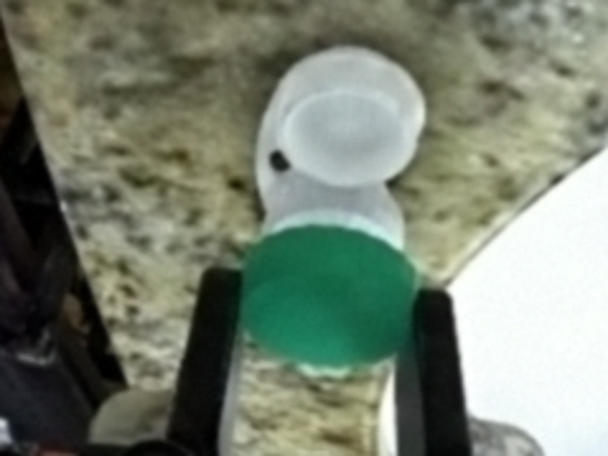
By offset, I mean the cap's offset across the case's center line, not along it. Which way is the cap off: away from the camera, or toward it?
away
